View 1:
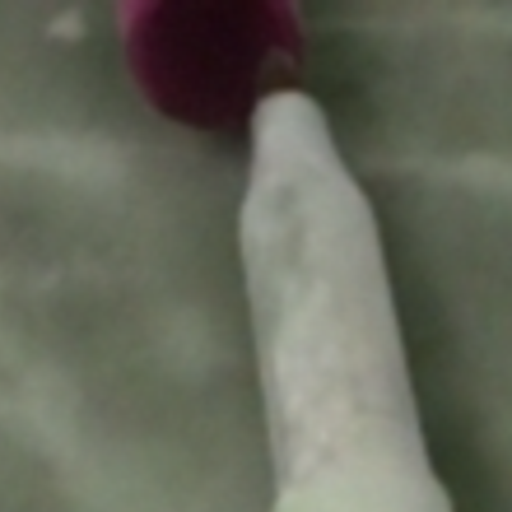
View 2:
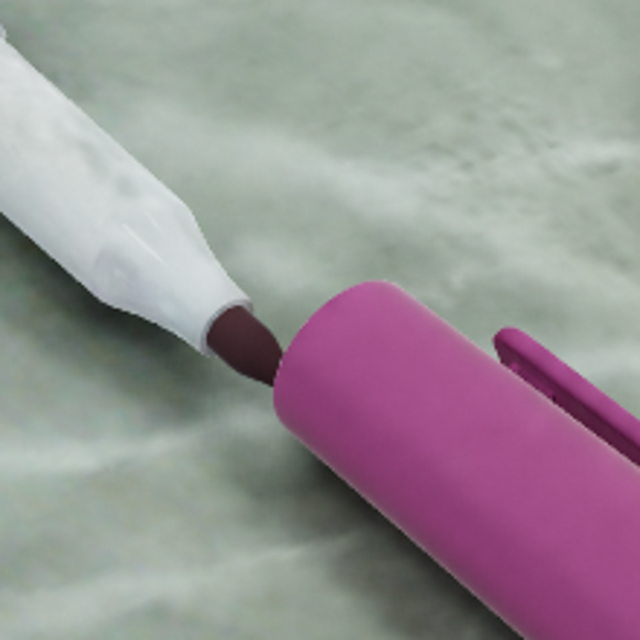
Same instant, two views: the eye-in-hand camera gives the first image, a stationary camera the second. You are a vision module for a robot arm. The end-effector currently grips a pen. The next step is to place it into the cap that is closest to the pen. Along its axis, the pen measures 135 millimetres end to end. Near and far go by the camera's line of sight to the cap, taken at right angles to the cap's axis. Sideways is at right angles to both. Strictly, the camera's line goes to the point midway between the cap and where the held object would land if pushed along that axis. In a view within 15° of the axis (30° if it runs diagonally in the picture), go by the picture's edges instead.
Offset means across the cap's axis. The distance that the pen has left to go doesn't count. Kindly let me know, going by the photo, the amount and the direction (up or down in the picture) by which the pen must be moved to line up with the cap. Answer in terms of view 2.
Up, 3 mm
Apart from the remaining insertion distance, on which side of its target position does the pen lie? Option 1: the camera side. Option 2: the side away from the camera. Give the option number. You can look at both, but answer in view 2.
1
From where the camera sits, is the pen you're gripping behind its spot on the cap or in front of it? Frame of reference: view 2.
In front
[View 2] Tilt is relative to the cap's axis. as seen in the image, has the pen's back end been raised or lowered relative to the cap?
it's been raised.
